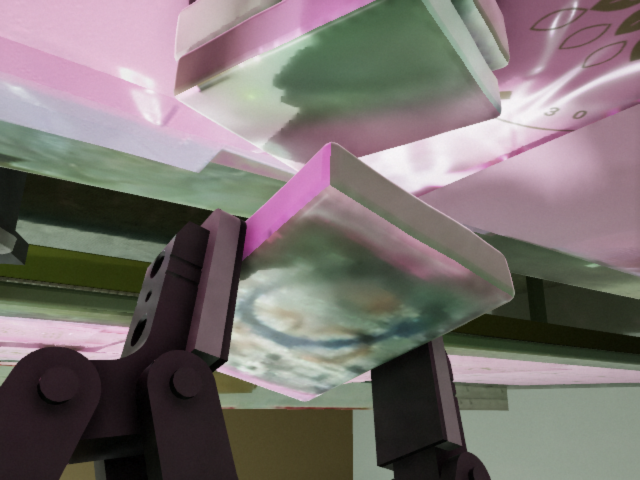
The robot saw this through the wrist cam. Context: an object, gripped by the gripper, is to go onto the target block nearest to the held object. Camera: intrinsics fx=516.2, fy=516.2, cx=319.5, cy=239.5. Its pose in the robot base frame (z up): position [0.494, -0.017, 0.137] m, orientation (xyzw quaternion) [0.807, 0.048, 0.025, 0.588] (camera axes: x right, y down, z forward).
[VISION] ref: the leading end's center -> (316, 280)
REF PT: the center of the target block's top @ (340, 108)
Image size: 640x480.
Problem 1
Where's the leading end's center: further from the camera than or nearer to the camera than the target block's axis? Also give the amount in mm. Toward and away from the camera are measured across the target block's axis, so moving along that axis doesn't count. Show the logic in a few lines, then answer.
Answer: Leading end at (316, 280), target block at (340, 108)
Gap along the axis ≈ 46.9 mm
Pushed straight on, it lands at (319, 124)
Its miss has a component of 16.2 px further from the camera
Scale that way ≈ 1.86 px/mm
Offset = 16.2 / 1.86 = 8.7 mm
So: 8.7 mm further
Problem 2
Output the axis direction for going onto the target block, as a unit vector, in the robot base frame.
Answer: [0.00, 0.00, -1.00]
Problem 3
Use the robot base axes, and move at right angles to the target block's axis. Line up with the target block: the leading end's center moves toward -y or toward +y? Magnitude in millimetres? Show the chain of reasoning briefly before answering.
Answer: Move to the right ≈ 6.0 mm, along [0.99, 0.12, 0.00]
Move further from the camera ≈ -8.7 mm, along [0.12, -0.99, 0.00]
y: 6.0 × 0.12 + -8.7 × -0.99 = 9.3 mm
So: 9.3 mm +y
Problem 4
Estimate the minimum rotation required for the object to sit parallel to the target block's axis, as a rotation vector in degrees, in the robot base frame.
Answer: [22, 4, 0]
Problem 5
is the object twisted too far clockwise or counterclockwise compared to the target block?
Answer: counterclockwise
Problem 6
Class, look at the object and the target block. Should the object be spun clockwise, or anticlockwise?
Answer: clockwise
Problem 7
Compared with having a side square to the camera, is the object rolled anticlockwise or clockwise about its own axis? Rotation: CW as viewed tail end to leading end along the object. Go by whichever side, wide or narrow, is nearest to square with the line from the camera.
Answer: Clockwise
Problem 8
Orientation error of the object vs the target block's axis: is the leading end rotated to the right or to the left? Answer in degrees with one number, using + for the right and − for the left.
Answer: 1
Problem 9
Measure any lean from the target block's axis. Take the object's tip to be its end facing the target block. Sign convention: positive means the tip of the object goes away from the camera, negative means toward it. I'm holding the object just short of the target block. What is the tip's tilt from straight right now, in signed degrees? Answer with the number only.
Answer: 22
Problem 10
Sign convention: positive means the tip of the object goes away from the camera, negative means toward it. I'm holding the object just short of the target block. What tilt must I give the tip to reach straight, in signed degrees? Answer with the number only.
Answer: -22
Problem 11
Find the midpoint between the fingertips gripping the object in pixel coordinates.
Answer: (316, 294)
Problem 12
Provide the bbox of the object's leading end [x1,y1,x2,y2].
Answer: [155, 133, 508, 364]
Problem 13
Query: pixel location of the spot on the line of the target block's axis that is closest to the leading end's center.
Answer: (339, 272)
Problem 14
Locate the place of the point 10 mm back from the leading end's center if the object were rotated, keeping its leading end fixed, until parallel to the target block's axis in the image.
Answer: (315, 318)
